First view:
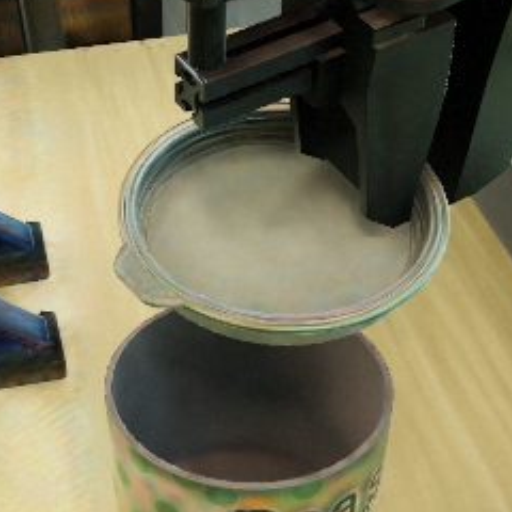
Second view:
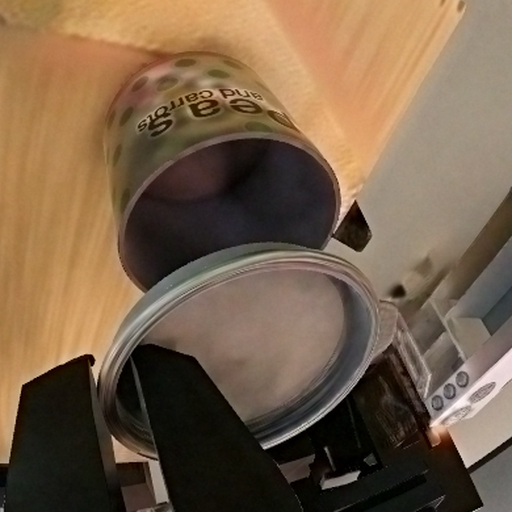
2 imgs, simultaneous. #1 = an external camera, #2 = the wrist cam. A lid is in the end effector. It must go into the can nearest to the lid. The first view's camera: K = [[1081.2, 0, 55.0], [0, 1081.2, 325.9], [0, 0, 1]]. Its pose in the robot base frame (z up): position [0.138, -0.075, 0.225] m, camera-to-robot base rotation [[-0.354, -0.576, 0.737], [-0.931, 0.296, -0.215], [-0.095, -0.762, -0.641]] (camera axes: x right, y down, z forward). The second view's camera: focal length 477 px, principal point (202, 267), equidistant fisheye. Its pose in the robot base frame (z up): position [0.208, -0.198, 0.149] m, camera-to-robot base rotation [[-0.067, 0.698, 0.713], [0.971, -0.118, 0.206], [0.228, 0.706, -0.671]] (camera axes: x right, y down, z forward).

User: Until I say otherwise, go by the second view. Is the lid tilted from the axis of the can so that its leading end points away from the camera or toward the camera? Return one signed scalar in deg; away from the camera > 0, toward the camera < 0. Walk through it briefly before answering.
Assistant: Leading end at (237, 351)
10 mm back along its center line: (252, 383)
If it were straight, that would be at (249, 388)
The difference has a component of 2.9 px toward the camera
At about 2.09 px/mm, that's 2.9 / 2.09 = 1.4 mm
Its back end leans asin(1.4 / 10) = 8° that way, so its leading end points away from the camera
Answer: 8
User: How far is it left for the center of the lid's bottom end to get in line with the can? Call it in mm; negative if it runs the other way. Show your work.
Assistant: Leading end at (237, 351), can at (234, 234)
Gap along the axis ≈ 33.8 mm
Pushed straight in, it lands at (202, 249)
Its miss has a component of 34.9 px left
Scale that way ≈ 3.71 px/mm
Offset = 34.9 / 3.71 = 9.4 mm
Answer: -9.4
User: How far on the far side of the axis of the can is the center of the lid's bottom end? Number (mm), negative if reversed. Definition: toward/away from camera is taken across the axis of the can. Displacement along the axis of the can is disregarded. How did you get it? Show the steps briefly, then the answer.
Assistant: The second view: leading end at (237, 351), can at (234, 234)
The first view: leading end at (276, 235), can at (246, 380)
Let g be the gap along the axis, d the offset away from the second view's camera, and s the offset to the right in the second view
s ≈ -9.4 mm
In the second view it looks 24.4 mm out along the axis: 0.71 g + 0.7 d + 0.04 s = 24.4
In the first view it looks 5.4 mm across the axis (right is positive): -0.76 d - 0.65 s = 5.4
Solving: g = 34.0 mm, d = 0.9 mm
Answer: 0.9
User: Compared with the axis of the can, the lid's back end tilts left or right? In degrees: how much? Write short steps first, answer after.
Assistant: Leading end at (237, 351)
10 mm back along its center line: (252, 383)
If it were straight, that would be at (249, 388)
The difference has a component of 4.9 px right
At about 4.69 px/mm, that's 4.9 / 4.69 = 1.0 mm
Its back end leans asin(1.0 / 10) = 6° that way, so its leading end points left
Answer: 6° right
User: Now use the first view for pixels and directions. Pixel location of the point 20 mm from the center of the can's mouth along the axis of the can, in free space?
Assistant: (247, 310)
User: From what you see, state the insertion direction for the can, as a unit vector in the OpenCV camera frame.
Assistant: [0.09, 0.76, 0.64]
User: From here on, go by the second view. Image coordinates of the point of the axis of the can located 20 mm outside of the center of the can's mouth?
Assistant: (257, 289)
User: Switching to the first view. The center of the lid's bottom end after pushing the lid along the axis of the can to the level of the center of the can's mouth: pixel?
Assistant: (271, 357)
